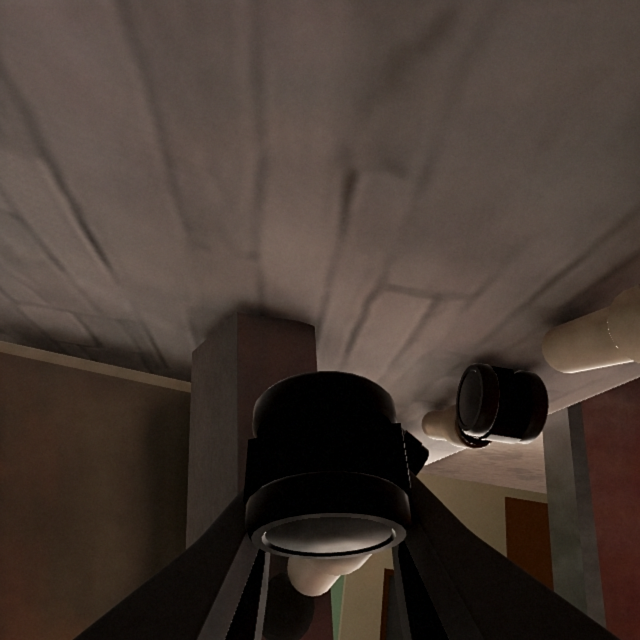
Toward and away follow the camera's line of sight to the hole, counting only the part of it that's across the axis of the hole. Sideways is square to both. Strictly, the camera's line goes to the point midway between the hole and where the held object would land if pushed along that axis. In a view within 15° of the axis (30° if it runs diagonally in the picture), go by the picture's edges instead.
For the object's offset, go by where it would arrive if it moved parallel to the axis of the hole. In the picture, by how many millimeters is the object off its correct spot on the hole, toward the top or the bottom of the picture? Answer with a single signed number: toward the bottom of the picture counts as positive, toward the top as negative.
-12 mm
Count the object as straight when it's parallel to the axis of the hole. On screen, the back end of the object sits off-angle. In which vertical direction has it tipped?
Up
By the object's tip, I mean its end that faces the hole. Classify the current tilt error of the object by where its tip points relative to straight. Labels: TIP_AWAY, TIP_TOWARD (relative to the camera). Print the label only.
TIP_AWAY
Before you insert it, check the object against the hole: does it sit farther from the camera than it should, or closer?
Farther
